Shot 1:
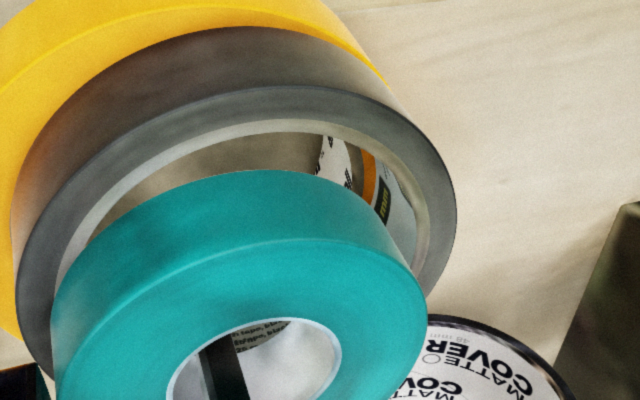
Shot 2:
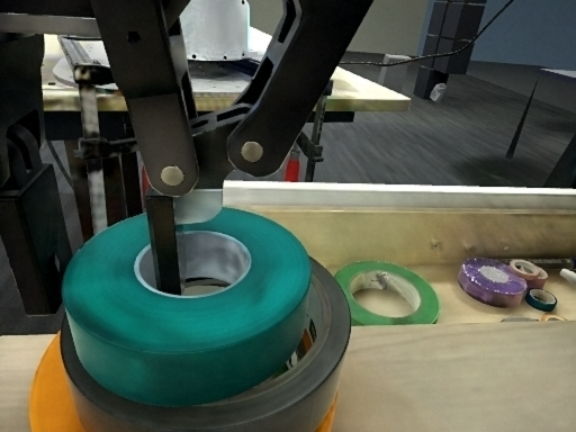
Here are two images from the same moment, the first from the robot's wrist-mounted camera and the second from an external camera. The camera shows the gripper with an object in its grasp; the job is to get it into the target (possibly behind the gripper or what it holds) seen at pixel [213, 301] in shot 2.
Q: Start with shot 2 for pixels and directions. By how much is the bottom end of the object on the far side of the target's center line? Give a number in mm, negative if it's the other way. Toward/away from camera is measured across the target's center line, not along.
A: -4.4

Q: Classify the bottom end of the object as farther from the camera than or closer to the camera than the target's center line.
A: Closer

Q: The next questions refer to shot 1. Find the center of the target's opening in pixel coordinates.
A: (254, 280)

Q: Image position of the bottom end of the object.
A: (232, 305)

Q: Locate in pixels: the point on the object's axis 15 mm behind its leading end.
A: (250, 360)

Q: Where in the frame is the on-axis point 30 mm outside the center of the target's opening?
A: (299, 395)

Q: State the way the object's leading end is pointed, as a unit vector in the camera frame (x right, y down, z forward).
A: [-0.33, -0.63, 0.71]

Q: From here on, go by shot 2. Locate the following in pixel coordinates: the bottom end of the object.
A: (197, 308)

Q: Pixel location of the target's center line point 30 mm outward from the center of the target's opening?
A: (212, 226)

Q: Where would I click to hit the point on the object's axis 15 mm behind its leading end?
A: (195, 272)

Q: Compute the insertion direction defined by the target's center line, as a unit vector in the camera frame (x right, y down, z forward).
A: [-0.08, 0.87, 0.48]

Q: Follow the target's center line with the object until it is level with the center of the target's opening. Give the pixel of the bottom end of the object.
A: (197, 311)

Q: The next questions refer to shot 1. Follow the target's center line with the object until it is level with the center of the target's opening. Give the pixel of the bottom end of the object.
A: (231, 301)

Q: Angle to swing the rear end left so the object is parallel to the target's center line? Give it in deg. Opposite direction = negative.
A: -1

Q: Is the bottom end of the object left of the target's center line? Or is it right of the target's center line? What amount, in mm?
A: Left, 6.2 mm

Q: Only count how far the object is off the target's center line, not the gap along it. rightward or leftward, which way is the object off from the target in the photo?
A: leftward
